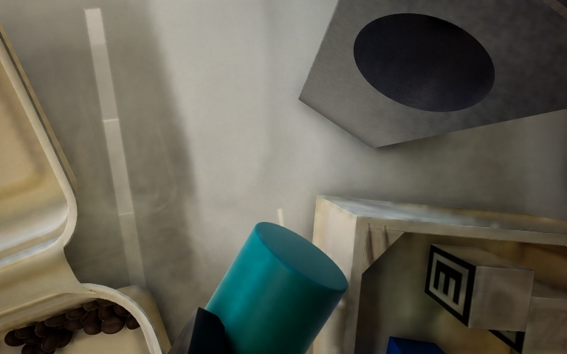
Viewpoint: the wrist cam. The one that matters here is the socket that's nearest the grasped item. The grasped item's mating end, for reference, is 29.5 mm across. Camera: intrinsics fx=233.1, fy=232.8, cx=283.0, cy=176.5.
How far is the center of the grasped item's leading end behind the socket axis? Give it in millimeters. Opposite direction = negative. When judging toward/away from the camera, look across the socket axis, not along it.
+2.6
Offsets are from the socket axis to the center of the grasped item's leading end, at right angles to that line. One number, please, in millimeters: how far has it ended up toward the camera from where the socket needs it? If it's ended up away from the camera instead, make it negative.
-2.6 mm
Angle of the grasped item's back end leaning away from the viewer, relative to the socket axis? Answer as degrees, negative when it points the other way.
+4
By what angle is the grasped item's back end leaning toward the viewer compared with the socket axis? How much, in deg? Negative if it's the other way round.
-4
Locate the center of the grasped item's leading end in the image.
(301, 251)
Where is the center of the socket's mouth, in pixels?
(412, 71)
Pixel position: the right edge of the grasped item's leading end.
(349, 284)
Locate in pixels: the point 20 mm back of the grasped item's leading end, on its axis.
(264, 310)
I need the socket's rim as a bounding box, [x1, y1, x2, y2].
[353, 13, 494, 111]
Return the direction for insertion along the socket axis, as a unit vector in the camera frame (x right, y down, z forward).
[0.54, -0.84, 0.00]
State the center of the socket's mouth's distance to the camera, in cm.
7.6 cm
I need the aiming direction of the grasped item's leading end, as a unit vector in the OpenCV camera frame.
[0.51, -0.86, -0.07]
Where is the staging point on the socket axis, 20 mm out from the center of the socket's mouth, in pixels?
(372, 135)
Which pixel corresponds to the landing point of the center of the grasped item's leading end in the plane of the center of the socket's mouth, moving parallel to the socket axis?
(411, 78)
